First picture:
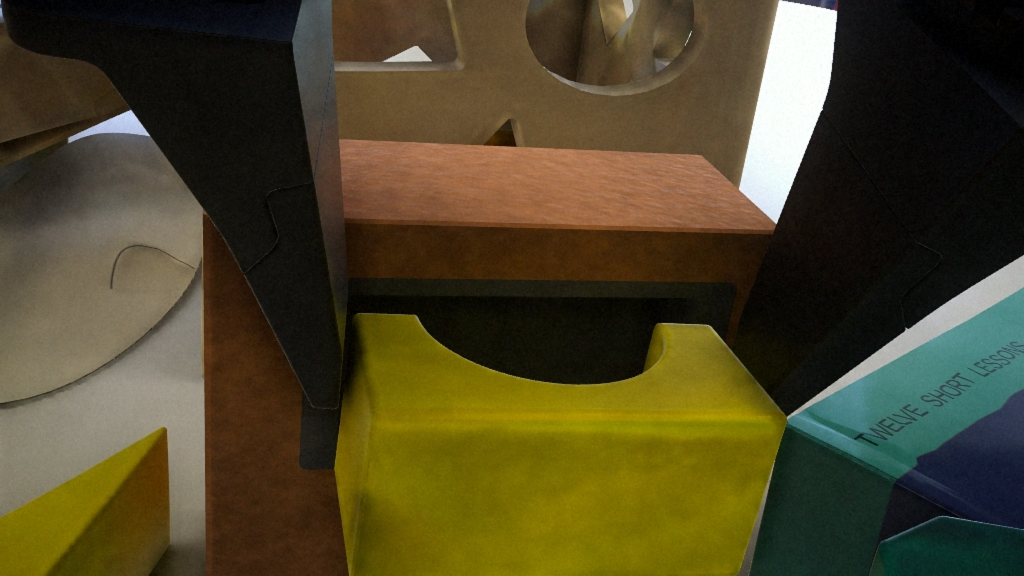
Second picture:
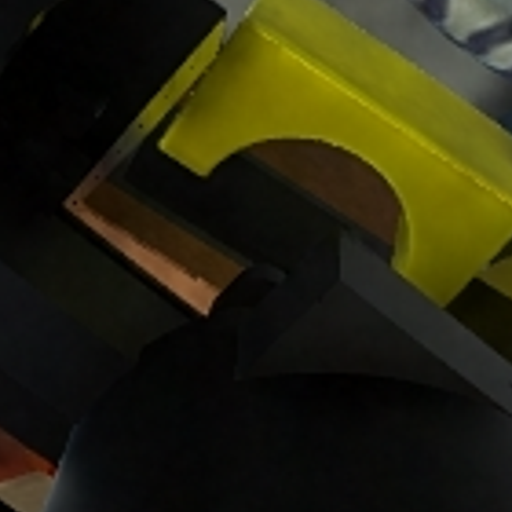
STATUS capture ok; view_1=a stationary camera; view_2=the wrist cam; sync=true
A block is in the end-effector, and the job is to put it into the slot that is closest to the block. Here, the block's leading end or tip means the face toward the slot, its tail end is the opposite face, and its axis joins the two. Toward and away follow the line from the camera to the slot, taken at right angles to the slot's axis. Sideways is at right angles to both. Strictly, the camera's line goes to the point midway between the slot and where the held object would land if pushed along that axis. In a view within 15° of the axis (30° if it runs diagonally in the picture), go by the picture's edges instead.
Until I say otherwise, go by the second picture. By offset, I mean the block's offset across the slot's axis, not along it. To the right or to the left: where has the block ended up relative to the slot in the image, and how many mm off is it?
To the right, 2 mm
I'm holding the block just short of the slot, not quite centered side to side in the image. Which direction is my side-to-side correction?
Leftward.
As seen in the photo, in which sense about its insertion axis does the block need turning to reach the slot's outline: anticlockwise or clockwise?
anticlockwise
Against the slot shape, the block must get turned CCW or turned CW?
CCW
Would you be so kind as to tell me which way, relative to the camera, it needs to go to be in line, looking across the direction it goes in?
Away from the camera
